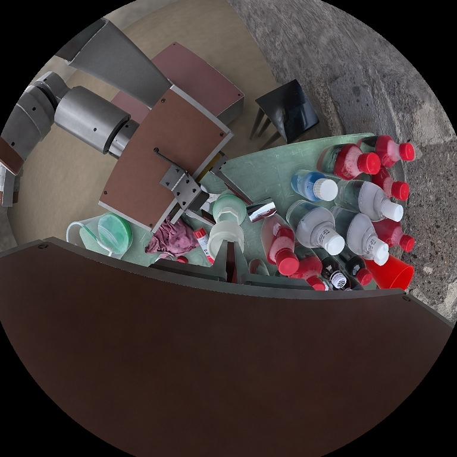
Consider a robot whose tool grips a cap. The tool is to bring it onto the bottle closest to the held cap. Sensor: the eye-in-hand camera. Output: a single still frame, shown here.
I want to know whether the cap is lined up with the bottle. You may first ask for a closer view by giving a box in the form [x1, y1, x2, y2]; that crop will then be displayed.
[180, 180, 280, 280]
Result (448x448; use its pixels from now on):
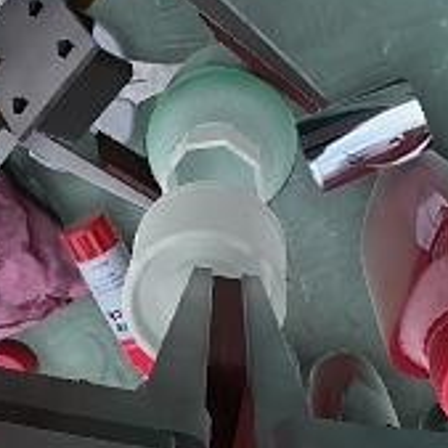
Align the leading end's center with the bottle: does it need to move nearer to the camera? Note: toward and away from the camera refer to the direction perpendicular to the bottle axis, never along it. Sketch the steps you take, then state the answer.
Leading end at (210, 250), bottle at (212, 189)
Gap along the axis ≈ 28.3 mm
Pushed straight on, it lands at (217, 206)
Its miss has a component of 15.3 px further from the camera
Scale that way ≈ 3.93 px/mm
Offset = 15.3 / 3.93 = 3.9 mm
So: yes
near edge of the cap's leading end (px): (223, 179)
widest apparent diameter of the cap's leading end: 150 px
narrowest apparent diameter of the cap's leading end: 137 px
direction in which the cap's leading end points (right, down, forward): [0.04, -0.35, 0.94]
